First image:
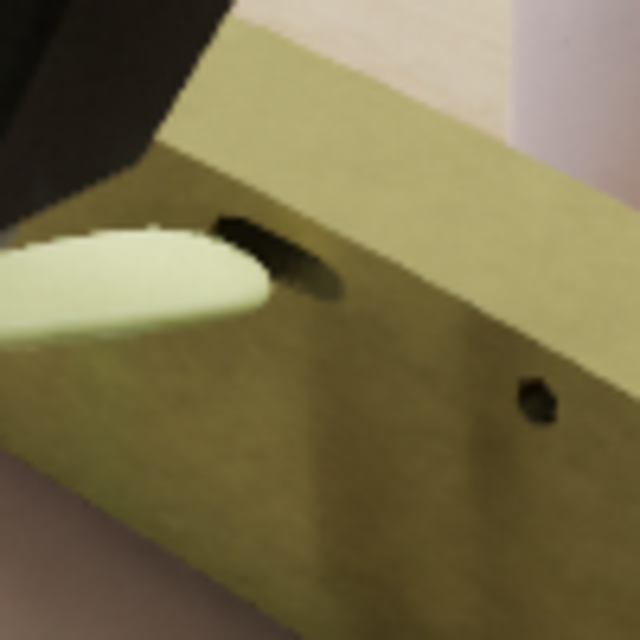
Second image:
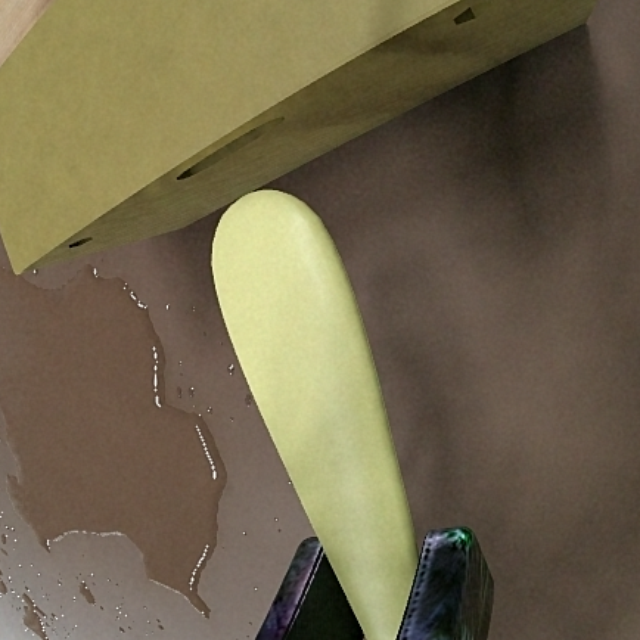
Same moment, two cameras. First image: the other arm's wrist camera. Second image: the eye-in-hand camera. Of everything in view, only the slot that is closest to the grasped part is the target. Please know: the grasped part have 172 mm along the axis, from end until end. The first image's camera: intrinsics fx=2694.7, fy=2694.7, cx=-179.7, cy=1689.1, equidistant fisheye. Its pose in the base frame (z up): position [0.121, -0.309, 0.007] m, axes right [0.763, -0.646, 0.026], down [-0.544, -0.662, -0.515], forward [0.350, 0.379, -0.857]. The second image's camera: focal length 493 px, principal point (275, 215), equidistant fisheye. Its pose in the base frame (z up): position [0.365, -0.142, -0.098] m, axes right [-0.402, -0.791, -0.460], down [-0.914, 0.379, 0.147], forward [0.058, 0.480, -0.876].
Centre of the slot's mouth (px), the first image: (277, 257)
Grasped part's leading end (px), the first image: (243, 263)
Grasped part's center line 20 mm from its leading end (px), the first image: (140, 279)
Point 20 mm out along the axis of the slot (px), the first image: (174, 295)
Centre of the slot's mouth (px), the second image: (227, 150)
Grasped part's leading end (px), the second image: (247, 195)
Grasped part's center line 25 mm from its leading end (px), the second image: (297, 346)
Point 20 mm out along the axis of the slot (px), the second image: (275, 260)
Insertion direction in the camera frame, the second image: [-0.40, -0.91, 0.06]
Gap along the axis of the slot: 8.6 mm
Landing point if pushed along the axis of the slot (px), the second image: (225, 147)
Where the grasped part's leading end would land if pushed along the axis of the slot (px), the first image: (287, 247)
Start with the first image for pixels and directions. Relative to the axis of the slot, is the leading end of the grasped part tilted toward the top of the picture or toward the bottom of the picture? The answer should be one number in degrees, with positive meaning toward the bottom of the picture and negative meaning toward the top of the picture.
8
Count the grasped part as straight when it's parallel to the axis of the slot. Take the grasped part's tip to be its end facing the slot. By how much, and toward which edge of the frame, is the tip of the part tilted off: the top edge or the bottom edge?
8° toward the bottom edge
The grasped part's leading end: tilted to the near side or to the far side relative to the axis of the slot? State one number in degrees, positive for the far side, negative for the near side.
6
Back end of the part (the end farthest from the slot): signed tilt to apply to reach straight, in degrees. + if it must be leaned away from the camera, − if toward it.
6°
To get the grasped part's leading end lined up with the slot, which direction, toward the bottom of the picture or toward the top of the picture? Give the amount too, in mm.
0.9 mm down
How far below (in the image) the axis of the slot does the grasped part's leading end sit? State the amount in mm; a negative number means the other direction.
-0.9
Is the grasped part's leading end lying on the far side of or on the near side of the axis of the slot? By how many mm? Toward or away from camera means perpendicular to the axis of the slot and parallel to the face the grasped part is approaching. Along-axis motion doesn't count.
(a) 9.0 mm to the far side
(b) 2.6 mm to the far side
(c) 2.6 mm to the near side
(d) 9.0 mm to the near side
c
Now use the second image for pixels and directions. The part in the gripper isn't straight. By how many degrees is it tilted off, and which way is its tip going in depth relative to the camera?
8°, tip away from the camera
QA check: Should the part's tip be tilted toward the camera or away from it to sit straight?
The tip should be tilted 8° toward the camera.
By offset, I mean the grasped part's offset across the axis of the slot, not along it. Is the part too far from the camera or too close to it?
Too close to the camera, by 2.7 mm.
